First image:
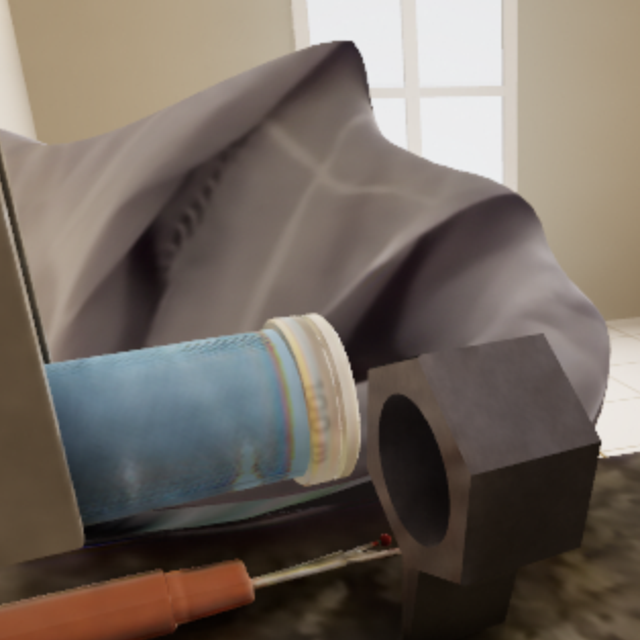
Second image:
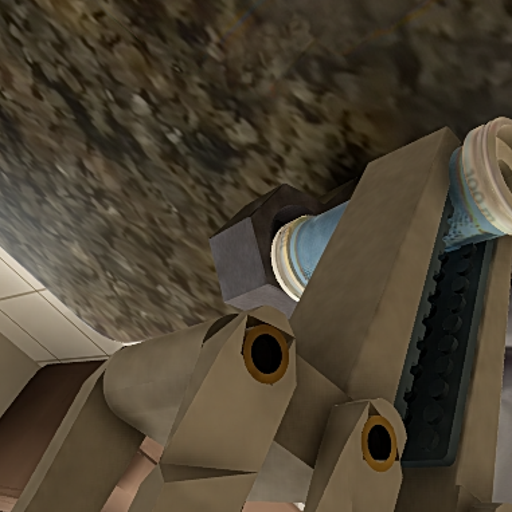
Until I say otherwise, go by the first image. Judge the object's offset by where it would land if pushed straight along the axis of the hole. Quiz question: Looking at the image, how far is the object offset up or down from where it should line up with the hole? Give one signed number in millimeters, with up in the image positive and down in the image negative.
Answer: +11.9 mm
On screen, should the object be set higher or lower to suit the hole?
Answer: lower
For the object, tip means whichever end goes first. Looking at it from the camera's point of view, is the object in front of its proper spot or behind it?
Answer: front
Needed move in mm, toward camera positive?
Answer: -8.1 mm
